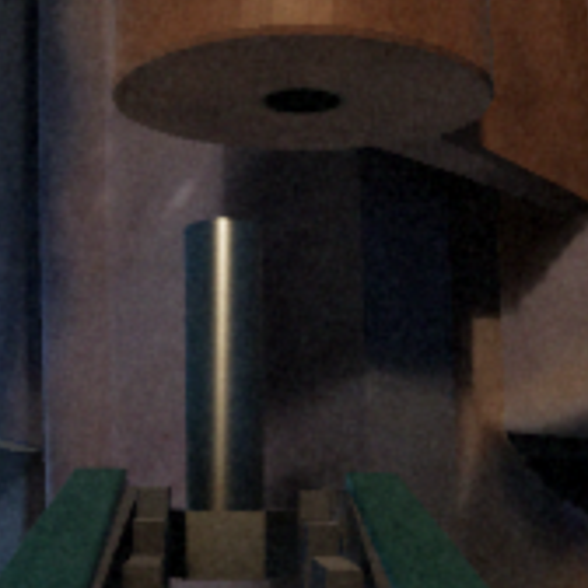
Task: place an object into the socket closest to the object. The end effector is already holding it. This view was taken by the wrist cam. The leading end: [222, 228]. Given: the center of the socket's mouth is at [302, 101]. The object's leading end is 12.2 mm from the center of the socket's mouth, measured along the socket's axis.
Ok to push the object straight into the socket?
Not yet. Tilt the object's back end 3° further from the camera, pivoting on its leading end. Move the object 6.5 mm to the right and 5.1 mm further from the camera. Then push it straight in.
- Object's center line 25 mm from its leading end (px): [225, 547]
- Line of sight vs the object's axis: 76°
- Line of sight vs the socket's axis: 72°
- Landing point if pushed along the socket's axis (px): [221, 82]
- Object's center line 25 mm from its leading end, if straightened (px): [223, 546]
